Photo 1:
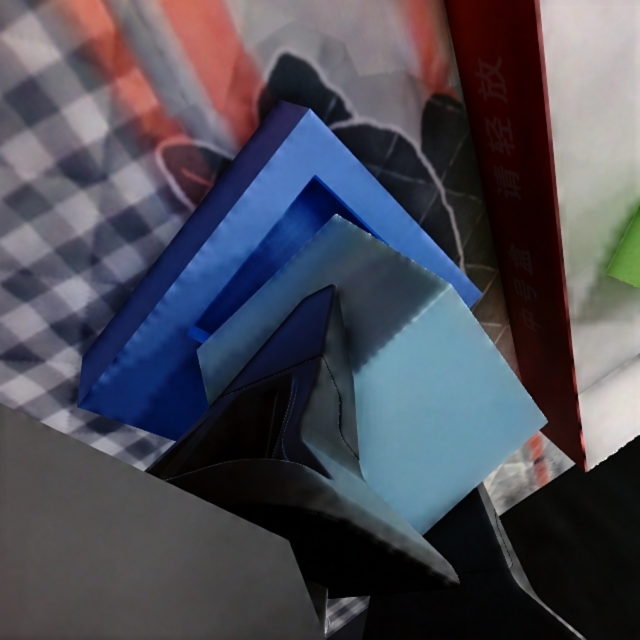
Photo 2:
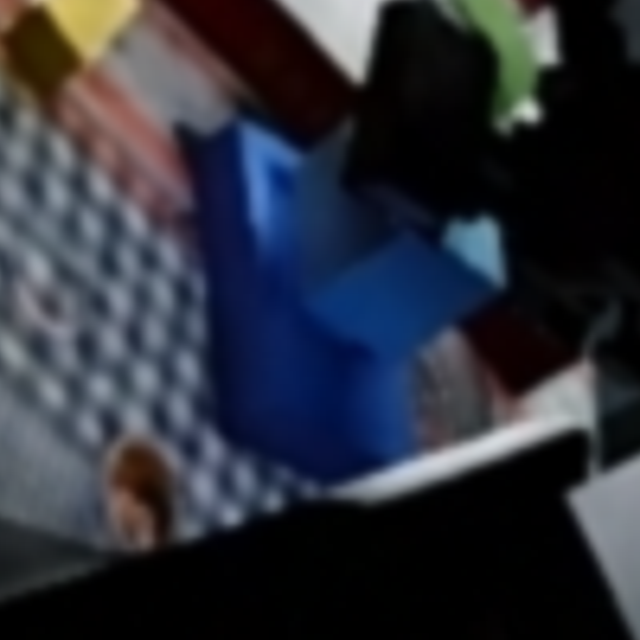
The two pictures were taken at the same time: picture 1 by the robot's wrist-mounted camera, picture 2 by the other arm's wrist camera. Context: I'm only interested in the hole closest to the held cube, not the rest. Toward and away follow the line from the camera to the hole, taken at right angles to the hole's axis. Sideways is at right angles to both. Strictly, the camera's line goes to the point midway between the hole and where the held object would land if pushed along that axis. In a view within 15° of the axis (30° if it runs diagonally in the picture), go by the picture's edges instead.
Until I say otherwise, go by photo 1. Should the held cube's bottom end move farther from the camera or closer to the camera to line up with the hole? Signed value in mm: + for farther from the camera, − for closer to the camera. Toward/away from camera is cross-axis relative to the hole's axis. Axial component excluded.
-6
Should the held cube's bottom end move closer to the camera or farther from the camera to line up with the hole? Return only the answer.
Closer
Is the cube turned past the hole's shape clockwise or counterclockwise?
clockwise
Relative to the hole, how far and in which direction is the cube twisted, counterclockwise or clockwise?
It's twisted 7° clockwise.
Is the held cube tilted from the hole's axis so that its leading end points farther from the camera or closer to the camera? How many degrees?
Farther, 4 deg
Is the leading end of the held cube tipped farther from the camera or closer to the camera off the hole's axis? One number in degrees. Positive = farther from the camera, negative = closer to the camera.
4
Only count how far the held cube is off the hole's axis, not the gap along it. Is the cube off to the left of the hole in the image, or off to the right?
It's off to the left.
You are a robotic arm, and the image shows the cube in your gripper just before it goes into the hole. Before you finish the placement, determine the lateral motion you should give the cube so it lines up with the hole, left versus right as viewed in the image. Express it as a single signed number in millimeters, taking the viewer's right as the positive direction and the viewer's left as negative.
+5 mm
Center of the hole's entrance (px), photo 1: [317, 306]
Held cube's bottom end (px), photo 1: [322, 336]
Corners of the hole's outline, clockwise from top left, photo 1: [314, 173], [428, 282], [318, 403], [185, 334]
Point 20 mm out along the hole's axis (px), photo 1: [340, 335]
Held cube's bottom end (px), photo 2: [343, 266]
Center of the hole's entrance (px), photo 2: [320, 256]
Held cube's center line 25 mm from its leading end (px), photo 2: [388, 232]
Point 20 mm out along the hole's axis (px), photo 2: [358, 232]
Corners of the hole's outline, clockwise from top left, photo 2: [262, 154], [351, 207], [374, 360], [285, 311]
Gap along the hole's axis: 8 mm
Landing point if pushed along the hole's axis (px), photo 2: [329, 275]
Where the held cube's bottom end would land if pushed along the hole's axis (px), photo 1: [314, 325]
